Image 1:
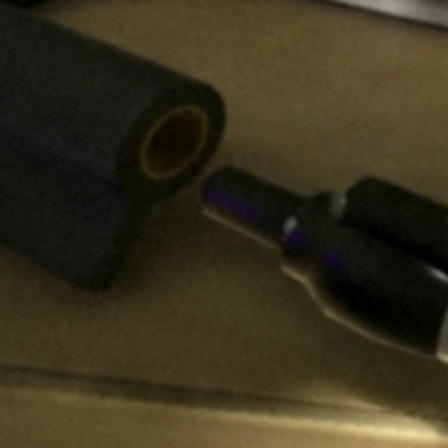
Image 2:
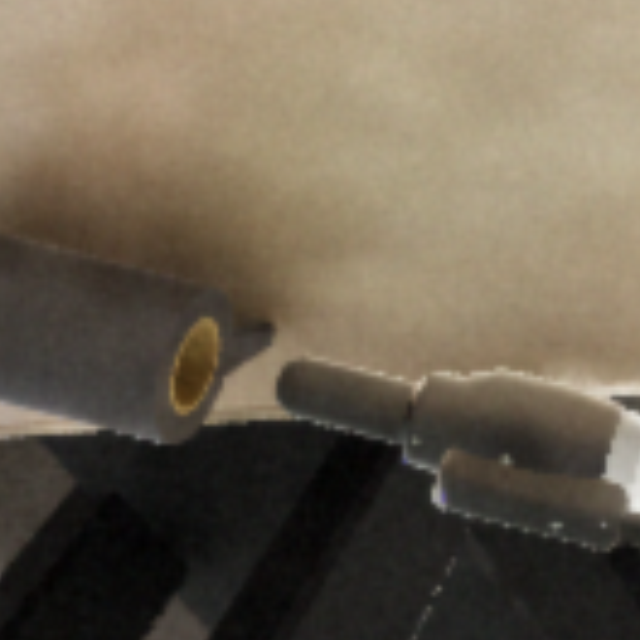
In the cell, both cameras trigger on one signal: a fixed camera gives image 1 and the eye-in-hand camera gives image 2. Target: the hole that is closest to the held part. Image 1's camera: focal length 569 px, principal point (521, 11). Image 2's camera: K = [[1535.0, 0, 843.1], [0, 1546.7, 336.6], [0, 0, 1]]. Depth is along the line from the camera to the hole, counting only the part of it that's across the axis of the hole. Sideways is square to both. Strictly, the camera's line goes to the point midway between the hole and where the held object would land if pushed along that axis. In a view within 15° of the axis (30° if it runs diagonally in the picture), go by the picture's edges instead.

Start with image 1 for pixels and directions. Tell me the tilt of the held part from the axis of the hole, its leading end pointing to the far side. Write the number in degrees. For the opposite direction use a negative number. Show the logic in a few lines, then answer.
If it were straight, the held part would be seen about 55° from end-on
It's seen about 55° from end-on
Its rear end leans 55 - 55 = 0°
Answer: 0
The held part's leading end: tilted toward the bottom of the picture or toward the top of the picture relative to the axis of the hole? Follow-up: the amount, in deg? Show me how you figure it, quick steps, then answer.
Leading end at (212, 185)
30 mm back along its center line: (437, 290)
If it were straight, that would be at (438, 288)
The difference has a component of 2.1 px toward the bottom of the picture
At about 10.8 px/mm, that's 2.1 / 10.8 = 0.2 mm
Its rear end leans asin(0.2 / 30) = 0° that way
Answer: 0°
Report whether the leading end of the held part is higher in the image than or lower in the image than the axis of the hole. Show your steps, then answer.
Leading end at (212, 185), hole at (176, 141)
Gap along the axis ≈ 7.5 mm
Pushed straight in, it lands at (164, 163)
Its miss has a component of 24.4 px toward the bottom of the picture
Scale that way ≈ 9.24 px/mm
Offset = 24.4 / 9.24 = 2.6 mm
Answer: Lower
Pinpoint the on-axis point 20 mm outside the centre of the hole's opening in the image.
(310, 201)
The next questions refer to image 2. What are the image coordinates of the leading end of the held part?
(283, 381)
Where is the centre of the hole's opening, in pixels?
(195, 365)
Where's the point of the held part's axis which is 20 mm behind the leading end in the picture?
(484, 432)
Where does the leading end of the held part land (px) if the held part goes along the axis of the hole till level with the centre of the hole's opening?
(208, 362)
